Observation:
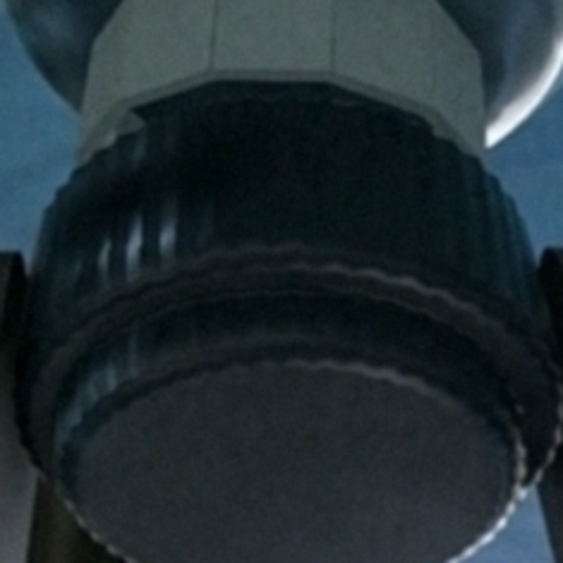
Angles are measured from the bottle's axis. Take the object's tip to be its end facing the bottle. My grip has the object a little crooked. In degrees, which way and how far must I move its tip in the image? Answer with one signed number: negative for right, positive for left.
-4.9°

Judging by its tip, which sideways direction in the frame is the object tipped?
Left

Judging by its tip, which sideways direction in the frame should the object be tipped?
Right

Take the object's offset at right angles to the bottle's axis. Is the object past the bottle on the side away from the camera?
Yes

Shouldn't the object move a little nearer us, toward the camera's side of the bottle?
Yes

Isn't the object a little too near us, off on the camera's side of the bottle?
No

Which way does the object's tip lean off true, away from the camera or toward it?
Away

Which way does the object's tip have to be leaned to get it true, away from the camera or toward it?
Toward

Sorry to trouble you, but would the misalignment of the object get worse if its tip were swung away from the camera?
Yes
